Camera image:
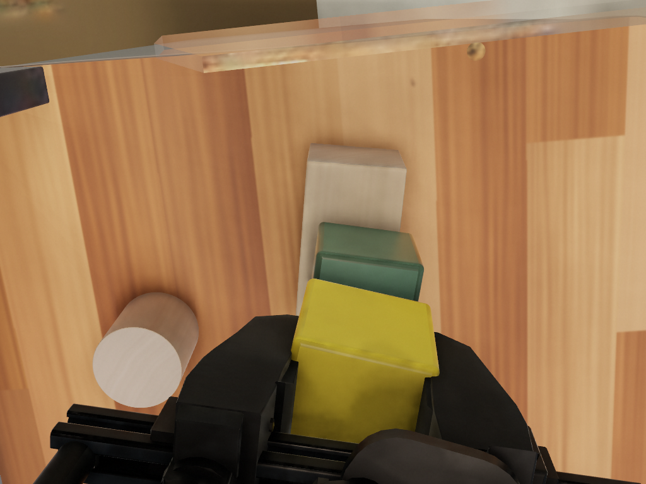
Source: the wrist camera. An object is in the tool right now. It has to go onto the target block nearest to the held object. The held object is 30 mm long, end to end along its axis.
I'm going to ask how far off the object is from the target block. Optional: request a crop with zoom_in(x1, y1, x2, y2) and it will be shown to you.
zoom_in(250, 160, 510, 420)
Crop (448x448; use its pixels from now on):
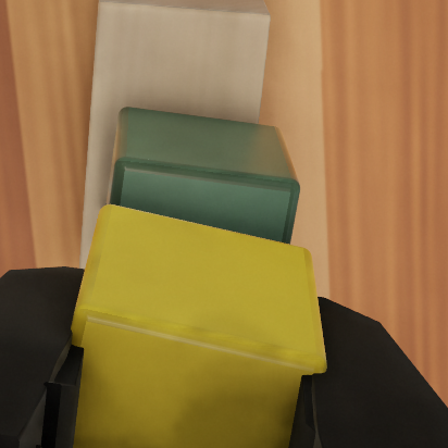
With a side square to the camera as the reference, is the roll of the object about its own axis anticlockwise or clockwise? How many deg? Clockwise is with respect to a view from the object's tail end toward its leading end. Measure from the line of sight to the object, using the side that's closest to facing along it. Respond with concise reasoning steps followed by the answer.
Across its leading end, its midline runs from [81, 290] to [287, 336]
Square to the camera, that would run from [79, 305] to [290, 322]
So it's rolled about 9° clockwise
So: clockwise, 9 deg
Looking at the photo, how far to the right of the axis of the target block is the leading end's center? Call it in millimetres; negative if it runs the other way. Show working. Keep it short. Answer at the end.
Leading end at [184, 313], target block at [195, 259]
Gap along the axis ≈ 19.7 mm
Pushed straight on, it lands at [181, 258]
Its miss has a component of 14.2 px to the left
Scale that way ≈ 6.63 px/mm
Offset = 14.2 / 6.63 = 2.1 mm
So: -2.1
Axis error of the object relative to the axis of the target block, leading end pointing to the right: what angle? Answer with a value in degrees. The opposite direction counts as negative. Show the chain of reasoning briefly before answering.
Leading end at [184, 313]
30 mm back along its center line: [175, 437]
If it were straight, that would be at [192, 426]
The difference has a component of 17.5 px to the left
At about 8.83 px/mm, that's 17.5 / 8.83 = 2.0 mm
Its tail end leans asin(2.0 / 30) = 4° that way, so its leading end points to the right
So: 4
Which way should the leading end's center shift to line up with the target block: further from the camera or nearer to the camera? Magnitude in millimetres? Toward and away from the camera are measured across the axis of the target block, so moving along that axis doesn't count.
further, 0.3 mm
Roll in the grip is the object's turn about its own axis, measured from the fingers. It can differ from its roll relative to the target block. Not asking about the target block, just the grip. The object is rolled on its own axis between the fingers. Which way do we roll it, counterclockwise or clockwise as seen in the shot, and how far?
Counterclockwise, 6°
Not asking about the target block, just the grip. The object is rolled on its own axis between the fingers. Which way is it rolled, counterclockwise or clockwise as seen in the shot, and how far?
Clockwise, 6°
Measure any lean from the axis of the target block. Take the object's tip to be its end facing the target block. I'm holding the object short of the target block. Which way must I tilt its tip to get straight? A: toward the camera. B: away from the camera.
B
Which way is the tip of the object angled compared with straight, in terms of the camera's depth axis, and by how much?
Toward the camera, 3°
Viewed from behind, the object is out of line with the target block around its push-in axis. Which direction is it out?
Clockwise
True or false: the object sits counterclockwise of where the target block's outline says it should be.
False.
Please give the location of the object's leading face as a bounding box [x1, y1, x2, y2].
[62, 198, 314, 422]
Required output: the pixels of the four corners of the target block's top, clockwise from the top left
[115, 158], [303, 183], [271, 355], [91, 332]
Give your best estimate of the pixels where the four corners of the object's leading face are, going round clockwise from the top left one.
[102, 198], [314, 246], [262, 422], [62, 377]
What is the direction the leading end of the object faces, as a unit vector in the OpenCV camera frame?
[0.08, -0.34, 0.94]
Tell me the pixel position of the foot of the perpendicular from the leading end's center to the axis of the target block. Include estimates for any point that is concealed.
[200, 314]
